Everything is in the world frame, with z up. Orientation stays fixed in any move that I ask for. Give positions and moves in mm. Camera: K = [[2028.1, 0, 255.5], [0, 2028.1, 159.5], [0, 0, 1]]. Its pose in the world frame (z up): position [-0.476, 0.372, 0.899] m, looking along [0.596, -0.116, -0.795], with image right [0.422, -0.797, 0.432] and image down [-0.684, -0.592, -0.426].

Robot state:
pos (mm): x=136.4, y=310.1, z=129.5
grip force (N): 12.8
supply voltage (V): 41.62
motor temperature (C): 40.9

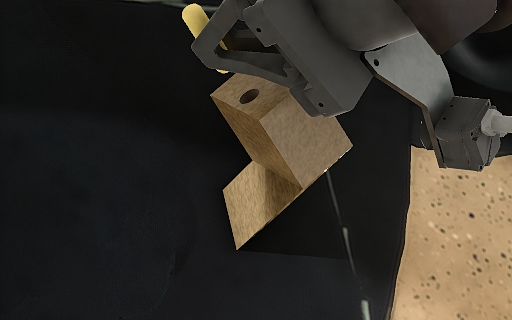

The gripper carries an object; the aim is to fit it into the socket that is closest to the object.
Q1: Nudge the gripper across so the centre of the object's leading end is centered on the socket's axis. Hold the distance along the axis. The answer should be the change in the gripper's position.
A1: x=-4.1, y=-3.2, z=5.6
